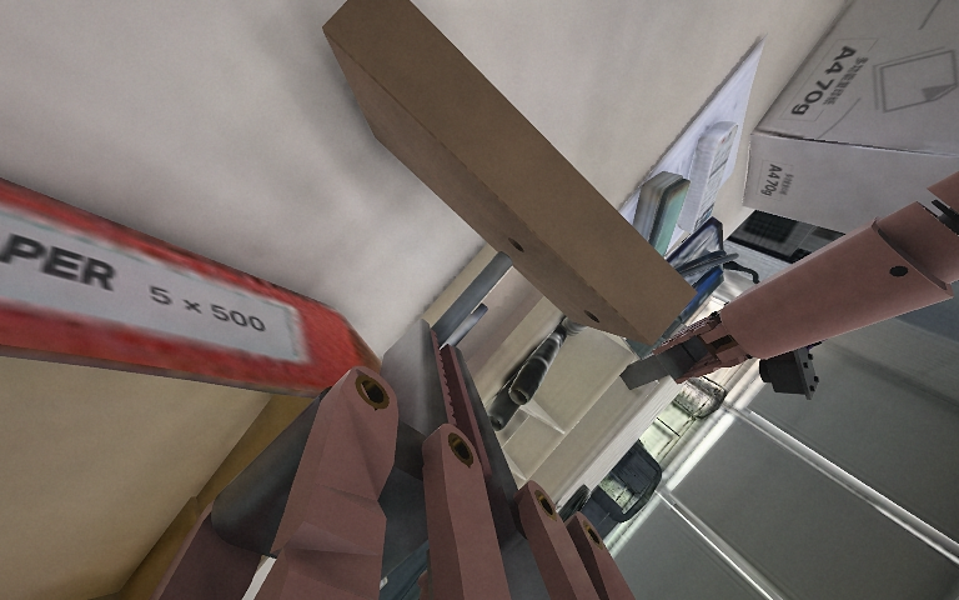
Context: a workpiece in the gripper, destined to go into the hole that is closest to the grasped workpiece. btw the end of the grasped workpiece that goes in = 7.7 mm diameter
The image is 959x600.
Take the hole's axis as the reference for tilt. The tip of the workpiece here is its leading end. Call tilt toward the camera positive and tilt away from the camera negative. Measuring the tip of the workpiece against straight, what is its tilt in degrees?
-5°

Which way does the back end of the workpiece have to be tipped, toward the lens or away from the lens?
Away from the lens

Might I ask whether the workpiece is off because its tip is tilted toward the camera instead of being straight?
No
